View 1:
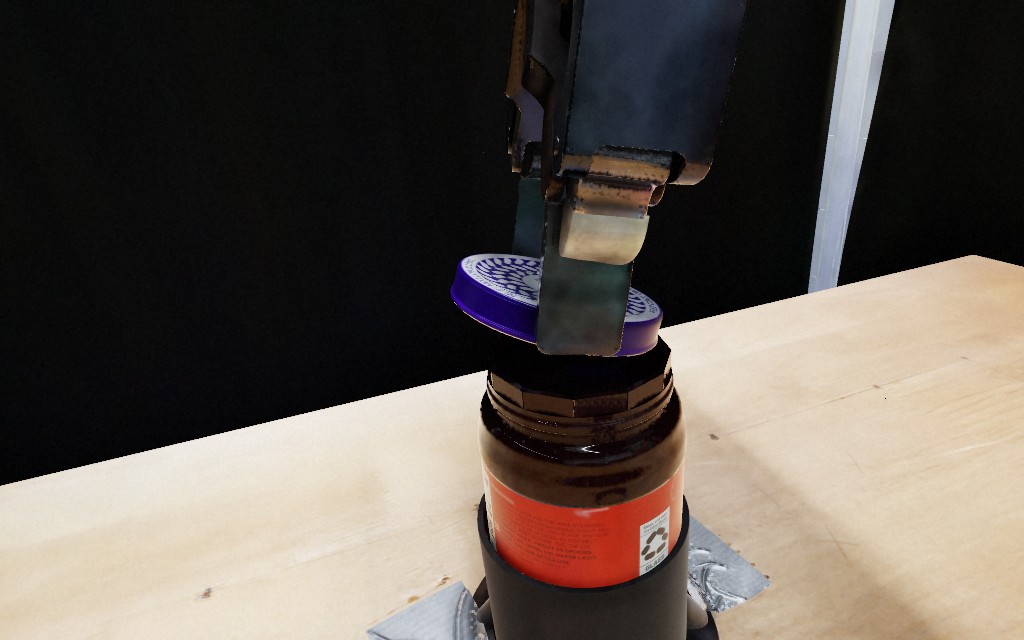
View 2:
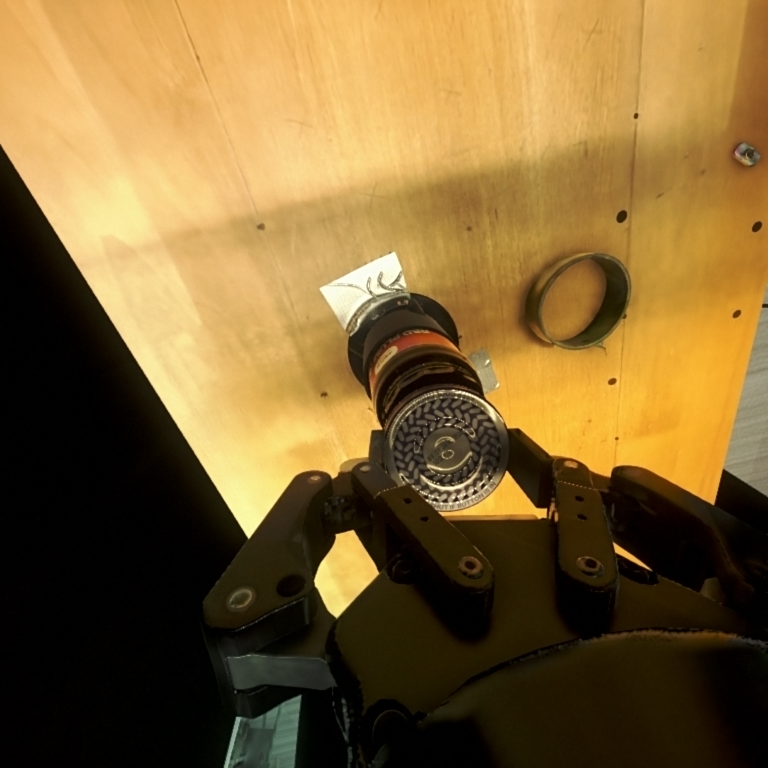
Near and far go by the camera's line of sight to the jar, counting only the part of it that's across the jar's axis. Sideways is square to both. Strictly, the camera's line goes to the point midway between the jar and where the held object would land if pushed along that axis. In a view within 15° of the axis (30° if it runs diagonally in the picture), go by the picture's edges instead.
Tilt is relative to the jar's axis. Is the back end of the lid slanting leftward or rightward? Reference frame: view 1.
It slants rightward.

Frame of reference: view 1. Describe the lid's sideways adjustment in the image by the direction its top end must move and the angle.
Left, 16°

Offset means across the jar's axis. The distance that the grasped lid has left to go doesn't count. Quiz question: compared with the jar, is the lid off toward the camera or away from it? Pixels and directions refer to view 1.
Toward it

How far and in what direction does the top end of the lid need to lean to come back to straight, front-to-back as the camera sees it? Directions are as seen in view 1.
7° toward the camera

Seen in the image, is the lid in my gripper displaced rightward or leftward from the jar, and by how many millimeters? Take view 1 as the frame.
Leftward, 7 mm
